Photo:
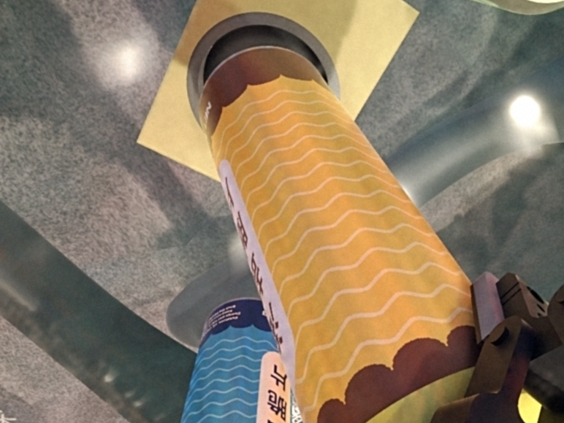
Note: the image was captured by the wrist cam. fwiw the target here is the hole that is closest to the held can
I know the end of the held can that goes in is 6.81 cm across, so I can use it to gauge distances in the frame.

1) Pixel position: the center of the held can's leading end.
(265, 109)

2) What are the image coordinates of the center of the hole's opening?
(265, 94)

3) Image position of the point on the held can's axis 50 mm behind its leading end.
(293, 162)

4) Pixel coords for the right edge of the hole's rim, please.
(329, 92)

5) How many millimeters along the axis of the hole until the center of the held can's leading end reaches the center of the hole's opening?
Unclear when looking along the axis: roughly 1 to 32 mm. A side view would help.

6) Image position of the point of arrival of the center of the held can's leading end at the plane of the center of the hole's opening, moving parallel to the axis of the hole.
(267, 100)

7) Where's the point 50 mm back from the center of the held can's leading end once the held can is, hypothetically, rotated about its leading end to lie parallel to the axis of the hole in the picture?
(260, 140)

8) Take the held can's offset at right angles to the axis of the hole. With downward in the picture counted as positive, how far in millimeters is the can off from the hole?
+4 mm

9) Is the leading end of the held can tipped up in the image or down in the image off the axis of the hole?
up

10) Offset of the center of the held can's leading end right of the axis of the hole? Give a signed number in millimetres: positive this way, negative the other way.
+1

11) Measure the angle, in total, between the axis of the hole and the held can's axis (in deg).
21°
